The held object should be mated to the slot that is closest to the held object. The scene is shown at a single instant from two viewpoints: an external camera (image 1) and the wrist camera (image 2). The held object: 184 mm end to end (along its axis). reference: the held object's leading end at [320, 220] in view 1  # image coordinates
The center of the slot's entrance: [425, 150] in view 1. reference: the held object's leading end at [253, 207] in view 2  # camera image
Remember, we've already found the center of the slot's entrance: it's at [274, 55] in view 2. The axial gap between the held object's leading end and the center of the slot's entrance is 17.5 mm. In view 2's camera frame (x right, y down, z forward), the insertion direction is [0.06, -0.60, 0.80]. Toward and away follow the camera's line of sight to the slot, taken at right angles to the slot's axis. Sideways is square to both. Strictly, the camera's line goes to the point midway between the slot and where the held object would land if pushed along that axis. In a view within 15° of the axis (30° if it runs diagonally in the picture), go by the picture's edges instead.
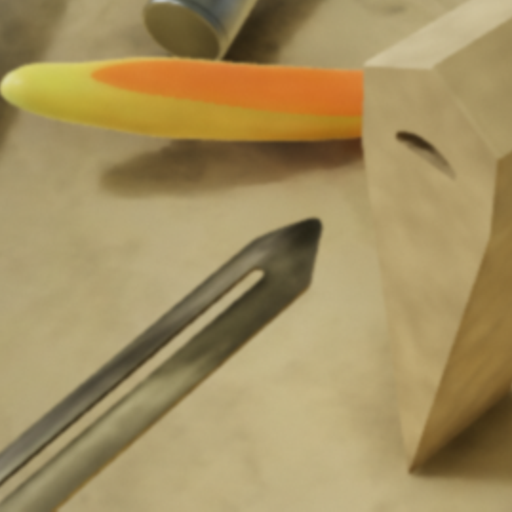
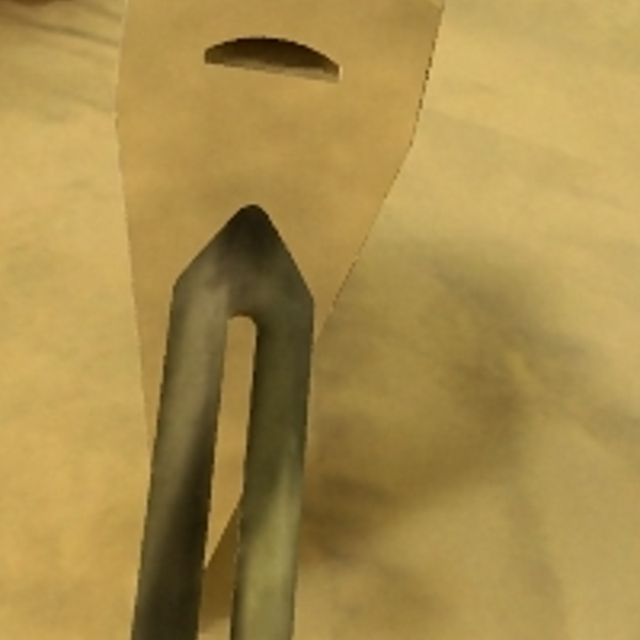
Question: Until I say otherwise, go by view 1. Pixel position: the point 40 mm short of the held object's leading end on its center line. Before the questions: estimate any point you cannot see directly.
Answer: [51, 459]
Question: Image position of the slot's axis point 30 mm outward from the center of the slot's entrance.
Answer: [238, 274]
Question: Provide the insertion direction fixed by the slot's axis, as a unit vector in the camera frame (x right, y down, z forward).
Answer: [0.71, -0.43, 0.55]
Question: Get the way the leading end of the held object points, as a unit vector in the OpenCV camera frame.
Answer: [0.69, -0.59, 0.41]
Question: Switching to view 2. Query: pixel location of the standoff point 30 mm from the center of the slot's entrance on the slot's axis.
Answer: [242, 328]
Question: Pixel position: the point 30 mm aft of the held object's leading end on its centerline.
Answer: [209, 594]
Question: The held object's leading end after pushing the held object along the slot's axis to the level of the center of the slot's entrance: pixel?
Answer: [271, 58]
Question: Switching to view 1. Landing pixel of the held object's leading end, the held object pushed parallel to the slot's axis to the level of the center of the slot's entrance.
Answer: [424, 151]
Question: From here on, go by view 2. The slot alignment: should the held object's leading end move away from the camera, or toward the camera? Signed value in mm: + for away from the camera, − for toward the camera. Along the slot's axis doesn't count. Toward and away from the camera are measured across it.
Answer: -0.3
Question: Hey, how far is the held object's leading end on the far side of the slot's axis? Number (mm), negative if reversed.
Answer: +0.3
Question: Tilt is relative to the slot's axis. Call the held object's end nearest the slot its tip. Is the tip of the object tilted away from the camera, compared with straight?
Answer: No
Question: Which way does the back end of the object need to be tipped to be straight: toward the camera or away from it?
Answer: The back end needs to be tipped toward the camera.
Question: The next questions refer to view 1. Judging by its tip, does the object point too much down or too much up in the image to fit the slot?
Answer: up
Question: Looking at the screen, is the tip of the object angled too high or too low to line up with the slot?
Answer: Too high
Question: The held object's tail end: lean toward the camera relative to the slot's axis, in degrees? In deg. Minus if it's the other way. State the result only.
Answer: -10
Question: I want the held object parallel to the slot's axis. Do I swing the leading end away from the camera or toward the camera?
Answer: Away
